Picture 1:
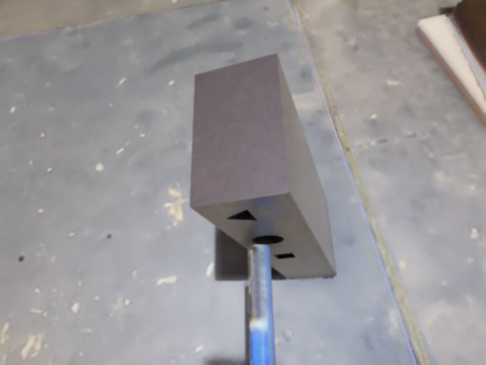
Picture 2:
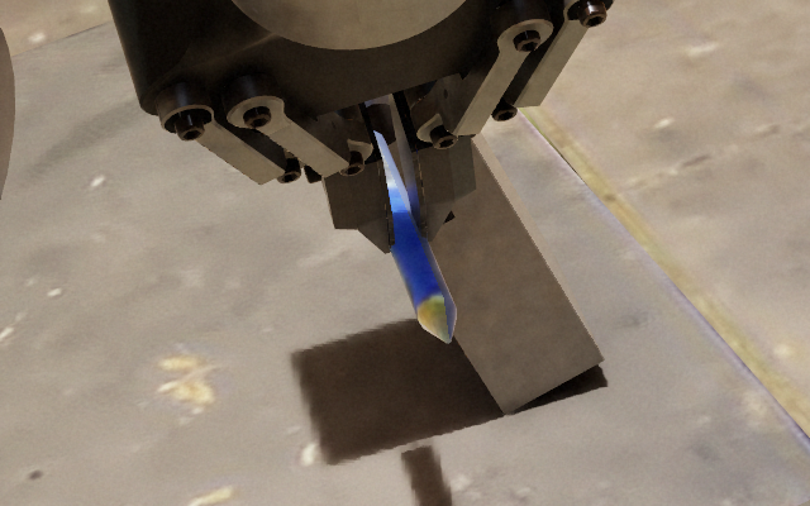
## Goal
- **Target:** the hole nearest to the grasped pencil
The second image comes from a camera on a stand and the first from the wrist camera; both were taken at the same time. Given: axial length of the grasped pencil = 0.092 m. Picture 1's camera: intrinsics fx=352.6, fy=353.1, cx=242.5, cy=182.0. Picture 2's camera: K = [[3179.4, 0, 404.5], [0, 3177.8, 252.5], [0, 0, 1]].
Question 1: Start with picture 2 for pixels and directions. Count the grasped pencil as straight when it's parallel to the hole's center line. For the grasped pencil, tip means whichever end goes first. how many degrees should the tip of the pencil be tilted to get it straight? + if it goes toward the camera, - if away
+5°

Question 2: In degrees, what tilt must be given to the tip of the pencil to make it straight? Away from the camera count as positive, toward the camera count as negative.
-5°

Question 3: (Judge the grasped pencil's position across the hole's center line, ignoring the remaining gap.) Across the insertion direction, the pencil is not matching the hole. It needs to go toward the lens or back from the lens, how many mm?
Toward the lens, 3 mm.
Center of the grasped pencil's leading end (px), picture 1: [258, 248]
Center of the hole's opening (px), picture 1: [267, 240]
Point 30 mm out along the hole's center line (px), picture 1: [272, 326]
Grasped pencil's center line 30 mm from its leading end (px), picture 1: [261, 333]
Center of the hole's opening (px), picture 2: [377, 126]
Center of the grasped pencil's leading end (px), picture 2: [368, 146]
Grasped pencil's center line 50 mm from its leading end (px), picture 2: [409, 247]
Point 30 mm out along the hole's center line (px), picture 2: [405, 193]
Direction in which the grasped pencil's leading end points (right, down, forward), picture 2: [-0.19, -0.47, 0.86]
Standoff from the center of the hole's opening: 2 mm
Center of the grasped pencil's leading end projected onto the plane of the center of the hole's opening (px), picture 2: [366, 141]
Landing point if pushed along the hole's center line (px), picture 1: [258, 242]

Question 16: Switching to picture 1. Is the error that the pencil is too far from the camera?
Yes

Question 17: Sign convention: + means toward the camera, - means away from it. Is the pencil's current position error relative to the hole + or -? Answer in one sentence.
The error is -.
